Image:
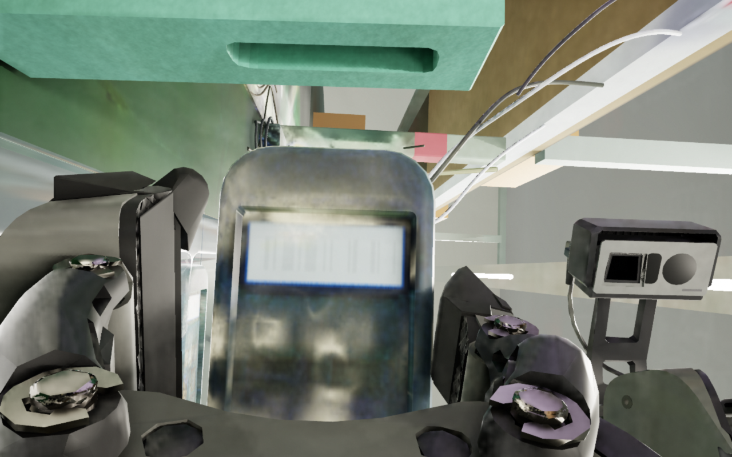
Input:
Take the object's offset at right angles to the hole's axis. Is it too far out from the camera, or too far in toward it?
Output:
Too far in toward the camera, 3.7 mm.
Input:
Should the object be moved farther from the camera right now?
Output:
Yes
